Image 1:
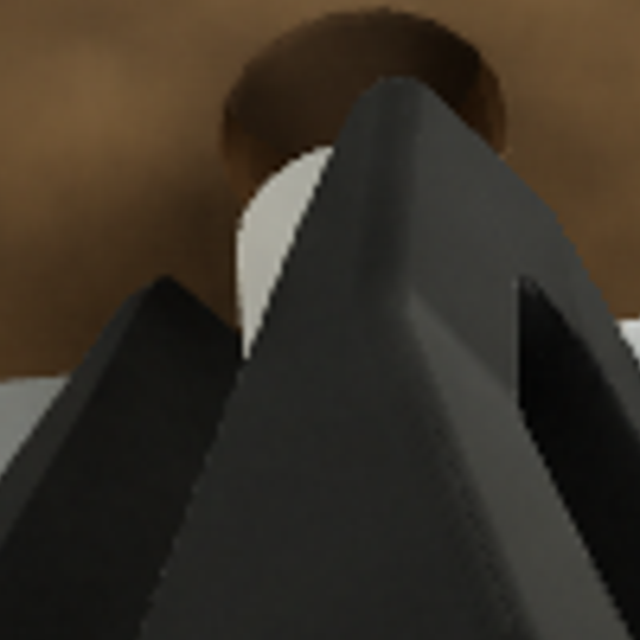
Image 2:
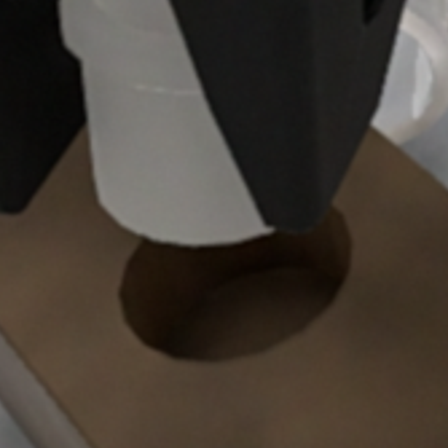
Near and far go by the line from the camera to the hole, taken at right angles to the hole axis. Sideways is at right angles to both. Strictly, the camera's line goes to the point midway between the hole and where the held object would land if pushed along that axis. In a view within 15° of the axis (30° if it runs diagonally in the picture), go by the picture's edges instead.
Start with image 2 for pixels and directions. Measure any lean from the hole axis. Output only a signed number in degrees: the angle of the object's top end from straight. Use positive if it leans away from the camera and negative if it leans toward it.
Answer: 5
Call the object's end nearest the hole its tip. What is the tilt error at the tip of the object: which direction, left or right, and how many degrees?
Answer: Left, 12°
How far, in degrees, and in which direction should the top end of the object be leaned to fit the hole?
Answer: 12° to the left
